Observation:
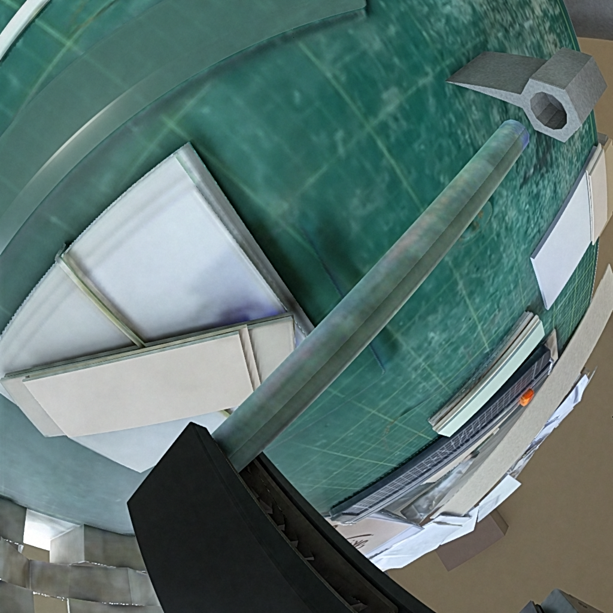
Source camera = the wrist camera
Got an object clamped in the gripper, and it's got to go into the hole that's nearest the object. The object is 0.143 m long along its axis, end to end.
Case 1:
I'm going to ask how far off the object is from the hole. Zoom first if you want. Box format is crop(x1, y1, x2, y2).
crop(370, 30, 580, 240)
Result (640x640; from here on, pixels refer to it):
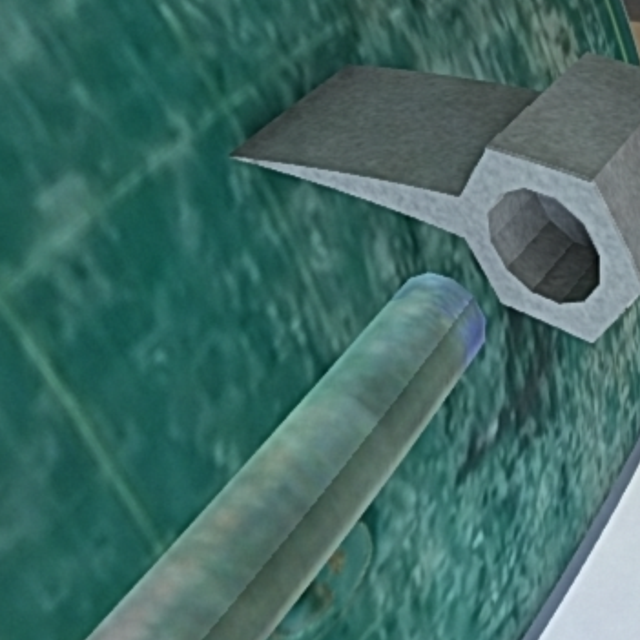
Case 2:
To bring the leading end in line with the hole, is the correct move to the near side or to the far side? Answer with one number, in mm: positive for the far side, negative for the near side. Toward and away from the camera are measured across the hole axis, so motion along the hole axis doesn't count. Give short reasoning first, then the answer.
Leading end at [446, 310], hole at [543, 247]
Gap along the axis ≈ 25.0 mm
Pushed straight in, it lands at [543, 205]
Its miss has a component of 29.7 px to the near side
Scale that way ≈ 5.88 px/mm
Offset = 29.7 / 5.88 = 5.1 mm
Final answer: 5.1
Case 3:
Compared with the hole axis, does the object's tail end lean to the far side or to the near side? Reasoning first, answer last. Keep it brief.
Leading end at [446, 310]
30 mm back along its center line: [321, 469]
If it were straight, that would be at [276, 488]
The difference has a component of 37.2 px to the near side
At about 5.46 px/mm, that's 37.2 / 5.46 = 6.8 mm
Its tail end leans asin(6.8 / 30) = 13° that way, so its leading end points to the far side
Final answer: Near side
